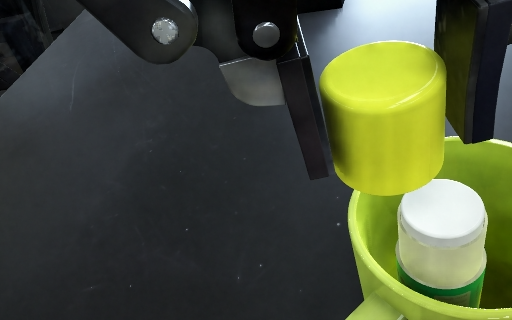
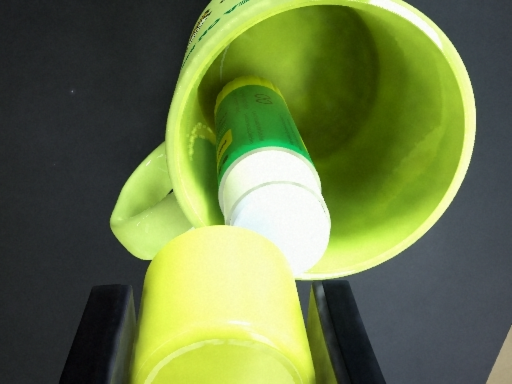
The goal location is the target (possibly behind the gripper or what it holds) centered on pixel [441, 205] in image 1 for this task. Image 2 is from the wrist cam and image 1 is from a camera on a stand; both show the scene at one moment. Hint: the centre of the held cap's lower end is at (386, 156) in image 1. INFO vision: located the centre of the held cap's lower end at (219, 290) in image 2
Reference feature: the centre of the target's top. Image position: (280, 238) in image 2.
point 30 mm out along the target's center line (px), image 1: (443, 133)
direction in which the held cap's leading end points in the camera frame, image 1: [0.26, 0.71, 0.65]
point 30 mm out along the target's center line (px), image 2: (297, 314)
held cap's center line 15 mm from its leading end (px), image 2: (221, 339)
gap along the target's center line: 24.2 mm
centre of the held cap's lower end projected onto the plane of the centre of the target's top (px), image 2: (218, 232)
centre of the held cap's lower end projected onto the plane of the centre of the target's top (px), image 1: (390, 210)

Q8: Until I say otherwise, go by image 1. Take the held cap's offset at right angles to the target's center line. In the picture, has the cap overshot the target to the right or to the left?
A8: It has overshot to the left.

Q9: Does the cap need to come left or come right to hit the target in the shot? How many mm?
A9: Right, 15.3 mm

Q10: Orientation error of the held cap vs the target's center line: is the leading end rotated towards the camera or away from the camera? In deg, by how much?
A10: 0.8° away

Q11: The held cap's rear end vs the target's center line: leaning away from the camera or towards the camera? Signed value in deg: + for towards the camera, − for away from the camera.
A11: 0.8

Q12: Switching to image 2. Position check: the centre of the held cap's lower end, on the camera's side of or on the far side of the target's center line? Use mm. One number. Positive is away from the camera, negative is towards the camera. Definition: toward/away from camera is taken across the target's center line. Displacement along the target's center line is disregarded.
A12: -4.1

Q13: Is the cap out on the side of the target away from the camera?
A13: No
